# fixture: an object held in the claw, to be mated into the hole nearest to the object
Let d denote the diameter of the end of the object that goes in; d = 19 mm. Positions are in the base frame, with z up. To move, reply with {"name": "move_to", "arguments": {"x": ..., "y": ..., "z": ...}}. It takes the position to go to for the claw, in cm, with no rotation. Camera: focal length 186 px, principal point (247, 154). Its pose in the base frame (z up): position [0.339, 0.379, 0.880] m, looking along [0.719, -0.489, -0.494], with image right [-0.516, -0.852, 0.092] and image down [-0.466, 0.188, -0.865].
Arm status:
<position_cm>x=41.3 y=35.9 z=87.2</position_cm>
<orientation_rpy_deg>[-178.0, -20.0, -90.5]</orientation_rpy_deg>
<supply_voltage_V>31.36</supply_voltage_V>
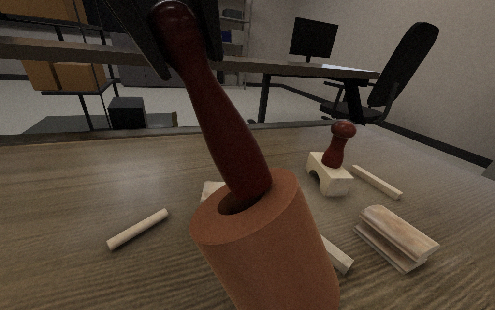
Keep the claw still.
{"name": "move_to", "arguments": {"x": 41.3, "y": 35.9, "z": 87.2}}
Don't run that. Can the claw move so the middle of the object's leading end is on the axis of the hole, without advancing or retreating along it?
{"name": "move_to", "arguments": {"x": 41.5, "y": 36.4, "z": 86.9}}
